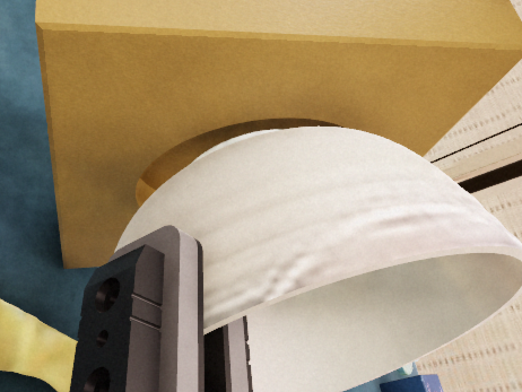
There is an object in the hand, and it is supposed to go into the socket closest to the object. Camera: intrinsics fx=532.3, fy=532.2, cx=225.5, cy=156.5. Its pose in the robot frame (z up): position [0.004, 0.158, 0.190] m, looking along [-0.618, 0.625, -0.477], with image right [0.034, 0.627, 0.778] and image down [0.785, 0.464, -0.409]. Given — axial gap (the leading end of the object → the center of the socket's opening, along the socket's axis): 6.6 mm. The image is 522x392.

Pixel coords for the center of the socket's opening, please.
[253, 185]
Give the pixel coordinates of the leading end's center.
[248, 180]
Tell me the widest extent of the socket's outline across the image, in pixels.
237
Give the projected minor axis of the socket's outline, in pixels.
106
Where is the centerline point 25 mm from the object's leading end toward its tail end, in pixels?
[273, 246]
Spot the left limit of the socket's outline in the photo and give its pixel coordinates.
[139, 206]
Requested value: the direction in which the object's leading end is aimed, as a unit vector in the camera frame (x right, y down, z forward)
[-0.28, -0.78, 0.57]
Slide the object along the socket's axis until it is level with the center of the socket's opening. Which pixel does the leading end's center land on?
[245, 163]
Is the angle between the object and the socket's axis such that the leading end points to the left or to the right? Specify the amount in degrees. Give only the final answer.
8 degrees left
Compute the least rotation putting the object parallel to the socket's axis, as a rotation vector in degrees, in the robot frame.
[-2, 10, 0]
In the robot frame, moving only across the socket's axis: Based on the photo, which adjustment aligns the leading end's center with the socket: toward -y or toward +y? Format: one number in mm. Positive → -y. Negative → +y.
-15
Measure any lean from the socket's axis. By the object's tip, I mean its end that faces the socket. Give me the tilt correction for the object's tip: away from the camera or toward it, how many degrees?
Toward the camera, 5°
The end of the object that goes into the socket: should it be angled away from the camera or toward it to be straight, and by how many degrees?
Toward the camera, 5°
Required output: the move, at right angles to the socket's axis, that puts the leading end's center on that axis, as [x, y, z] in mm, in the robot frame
[-2.8, 15.4, -7.8]
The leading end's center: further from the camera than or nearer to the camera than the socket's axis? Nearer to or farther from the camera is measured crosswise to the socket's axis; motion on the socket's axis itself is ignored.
Nearer
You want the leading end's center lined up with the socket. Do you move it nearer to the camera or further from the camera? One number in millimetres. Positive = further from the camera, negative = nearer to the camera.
+18
